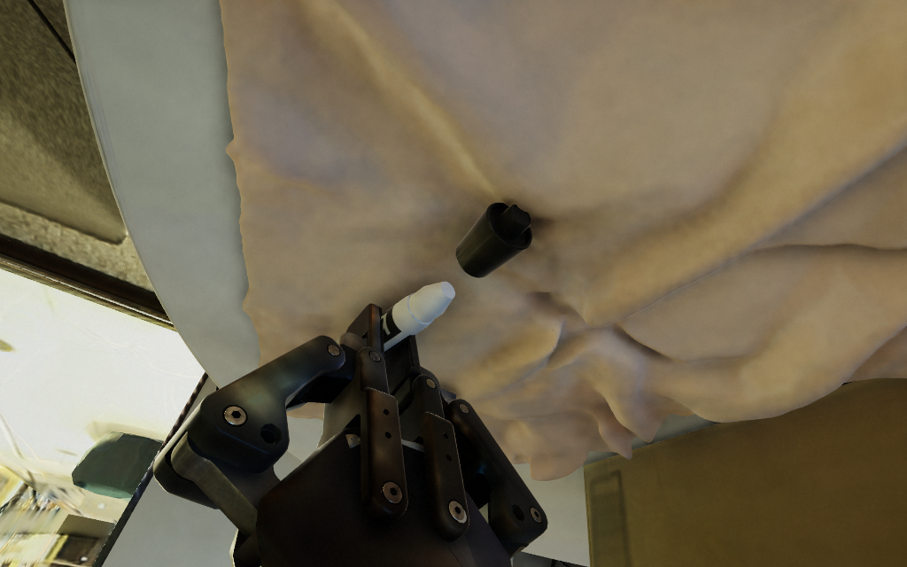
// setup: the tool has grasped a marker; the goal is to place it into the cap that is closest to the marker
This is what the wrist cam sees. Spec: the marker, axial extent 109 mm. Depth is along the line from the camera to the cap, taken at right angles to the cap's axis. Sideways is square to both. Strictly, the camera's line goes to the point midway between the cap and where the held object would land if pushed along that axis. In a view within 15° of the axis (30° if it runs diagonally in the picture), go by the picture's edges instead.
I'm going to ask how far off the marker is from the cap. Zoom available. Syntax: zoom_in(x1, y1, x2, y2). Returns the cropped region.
zoom_in(340, 160, 530, 350)
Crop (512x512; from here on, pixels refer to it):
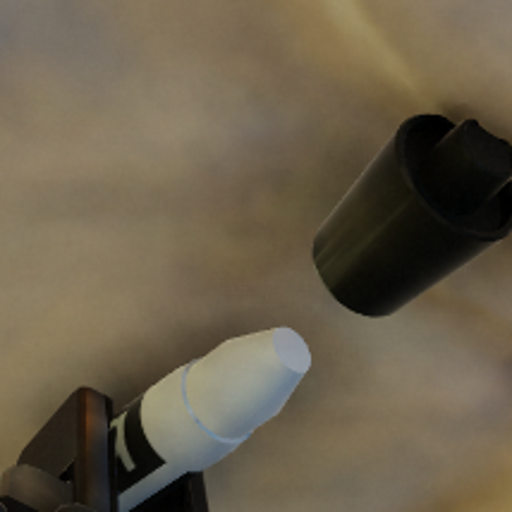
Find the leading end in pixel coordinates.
(291, 349)
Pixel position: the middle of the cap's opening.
(358, 269)
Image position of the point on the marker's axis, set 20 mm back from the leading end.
(212, 404)
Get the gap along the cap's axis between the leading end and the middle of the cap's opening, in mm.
23
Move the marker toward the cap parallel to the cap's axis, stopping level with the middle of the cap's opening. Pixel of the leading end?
(376, 272)
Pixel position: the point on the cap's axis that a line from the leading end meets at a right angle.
(275, 347)
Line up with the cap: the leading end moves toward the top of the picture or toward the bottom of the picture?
up
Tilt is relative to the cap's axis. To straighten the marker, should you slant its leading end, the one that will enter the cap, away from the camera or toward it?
toward
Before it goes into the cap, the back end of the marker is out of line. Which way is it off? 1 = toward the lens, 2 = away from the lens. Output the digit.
1
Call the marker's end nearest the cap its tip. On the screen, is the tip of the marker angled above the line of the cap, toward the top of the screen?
No
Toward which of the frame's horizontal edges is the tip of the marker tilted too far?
Toward the bottom edge
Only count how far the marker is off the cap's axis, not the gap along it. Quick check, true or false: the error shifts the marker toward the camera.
False
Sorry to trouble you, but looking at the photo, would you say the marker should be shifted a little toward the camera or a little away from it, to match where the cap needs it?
toward
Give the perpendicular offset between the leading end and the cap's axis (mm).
3
